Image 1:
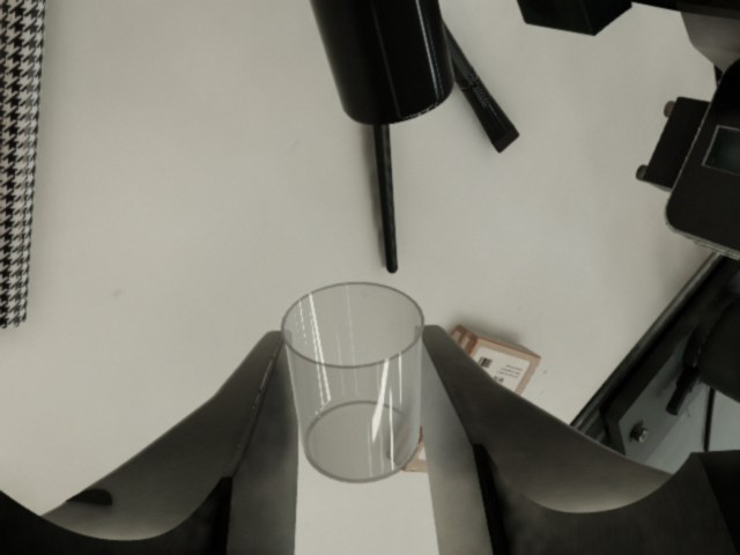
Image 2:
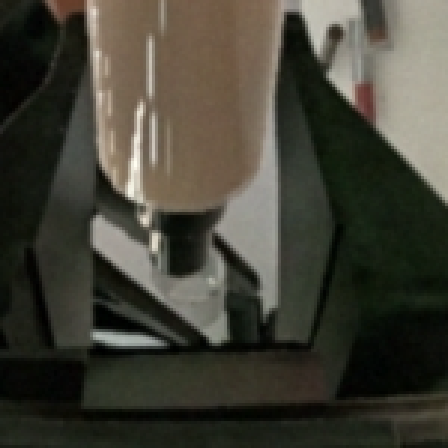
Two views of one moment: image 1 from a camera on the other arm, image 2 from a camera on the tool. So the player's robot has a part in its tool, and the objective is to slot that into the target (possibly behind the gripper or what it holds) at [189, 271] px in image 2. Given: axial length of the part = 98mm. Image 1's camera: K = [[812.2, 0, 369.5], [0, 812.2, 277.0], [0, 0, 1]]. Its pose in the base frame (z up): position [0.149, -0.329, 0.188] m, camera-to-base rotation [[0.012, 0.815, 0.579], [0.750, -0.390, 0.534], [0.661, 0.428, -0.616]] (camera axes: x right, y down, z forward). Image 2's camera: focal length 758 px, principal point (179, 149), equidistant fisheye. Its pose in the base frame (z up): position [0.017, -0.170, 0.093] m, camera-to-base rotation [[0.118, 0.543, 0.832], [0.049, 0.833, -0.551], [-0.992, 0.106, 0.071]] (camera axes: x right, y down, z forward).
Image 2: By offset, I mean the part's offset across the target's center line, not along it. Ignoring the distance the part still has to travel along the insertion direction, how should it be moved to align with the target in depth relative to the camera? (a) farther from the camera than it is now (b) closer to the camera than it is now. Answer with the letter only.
a
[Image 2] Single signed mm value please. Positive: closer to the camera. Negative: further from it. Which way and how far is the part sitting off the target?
10.1
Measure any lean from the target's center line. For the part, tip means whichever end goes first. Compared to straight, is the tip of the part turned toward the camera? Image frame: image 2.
Yes
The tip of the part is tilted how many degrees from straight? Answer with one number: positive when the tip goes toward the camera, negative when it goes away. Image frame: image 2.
+11°
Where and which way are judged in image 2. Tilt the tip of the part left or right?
Right
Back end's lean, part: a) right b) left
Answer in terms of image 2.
a
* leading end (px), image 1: (399, 100)
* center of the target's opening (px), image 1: (352, 321)
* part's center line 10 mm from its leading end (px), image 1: (382, 32)
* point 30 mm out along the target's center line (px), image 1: (340, 145)
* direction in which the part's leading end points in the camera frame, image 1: [0.26, 0.77, 0.59]
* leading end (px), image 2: (179, 254)
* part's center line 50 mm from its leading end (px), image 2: (182, 111)
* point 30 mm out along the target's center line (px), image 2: (182, 226)
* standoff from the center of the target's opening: 33.8 mm
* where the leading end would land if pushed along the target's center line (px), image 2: (187, 302)
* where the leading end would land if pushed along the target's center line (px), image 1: (404, 297)
